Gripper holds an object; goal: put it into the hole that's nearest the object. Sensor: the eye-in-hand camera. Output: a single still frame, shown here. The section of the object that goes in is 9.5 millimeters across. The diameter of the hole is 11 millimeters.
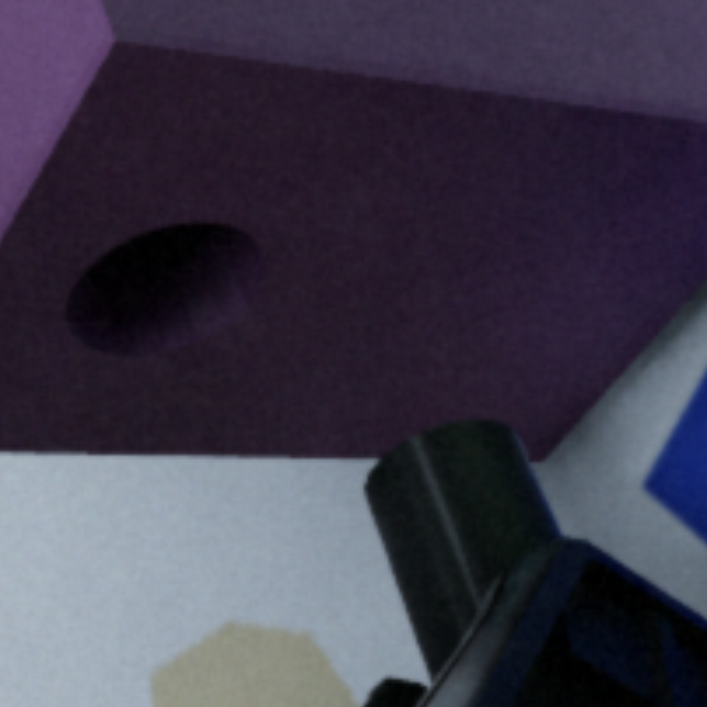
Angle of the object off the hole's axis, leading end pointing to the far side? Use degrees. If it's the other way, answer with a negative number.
0
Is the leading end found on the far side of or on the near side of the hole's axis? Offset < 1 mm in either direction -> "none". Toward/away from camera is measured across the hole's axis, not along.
far side
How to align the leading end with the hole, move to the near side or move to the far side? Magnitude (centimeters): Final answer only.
1.06 cm to the near side
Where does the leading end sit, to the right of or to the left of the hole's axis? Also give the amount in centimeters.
1.02 cm right
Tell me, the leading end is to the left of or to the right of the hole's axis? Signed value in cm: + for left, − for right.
-1.02
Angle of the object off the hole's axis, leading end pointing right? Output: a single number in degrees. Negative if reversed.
1
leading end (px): (441, 466)
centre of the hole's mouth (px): (167, 291)
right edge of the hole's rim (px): (265, 252)
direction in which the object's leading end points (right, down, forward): [-0.31, -0.80, 0.51]
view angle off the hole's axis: 55 degrees
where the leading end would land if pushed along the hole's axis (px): (379, 321)
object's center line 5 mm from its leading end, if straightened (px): (474, 542)
